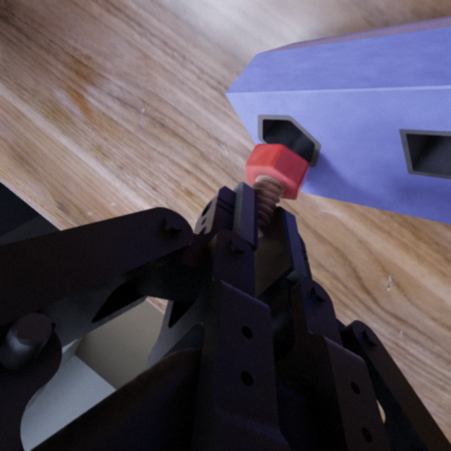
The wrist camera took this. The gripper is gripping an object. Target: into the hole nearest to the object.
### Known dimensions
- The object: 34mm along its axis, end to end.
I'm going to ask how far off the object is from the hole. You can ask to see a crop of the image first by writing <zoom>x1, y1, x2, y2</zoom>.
<zoom>220, 100, 370, 250</zoom>
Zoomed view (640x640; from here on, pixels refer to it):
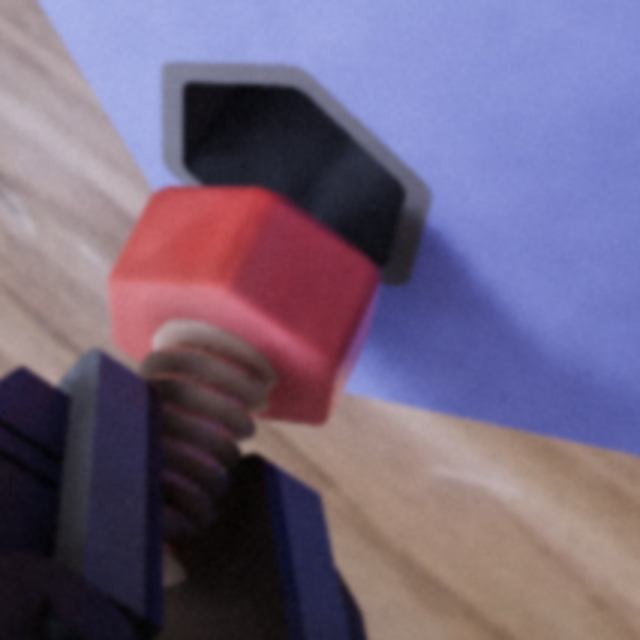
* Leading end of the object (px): [269, 251]
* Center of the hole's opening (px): [287, 177]
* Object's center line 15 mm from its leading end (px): [204, 384]
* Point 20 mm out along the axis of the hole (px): [176, 335]
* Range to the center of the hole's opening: 14.7 cm
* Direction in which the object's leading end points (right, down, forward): [0.44, -0.86, 0.26]
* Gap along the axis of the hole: 8 mm
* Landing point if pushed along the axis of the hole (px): [310, 191]
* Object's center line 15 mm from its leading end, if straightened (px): [185, 373]
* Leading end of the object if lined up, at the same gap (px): [245, 236]
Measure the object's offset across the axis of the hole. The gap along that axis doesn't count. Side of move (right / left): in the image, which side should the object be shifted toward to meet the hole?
Left
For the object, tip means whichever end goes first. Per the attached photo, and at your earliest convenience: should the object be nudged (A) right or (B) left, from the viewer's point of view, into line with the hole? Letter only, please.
B
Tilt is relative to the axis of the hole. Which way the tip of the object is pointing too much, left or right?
It points too much to the left.
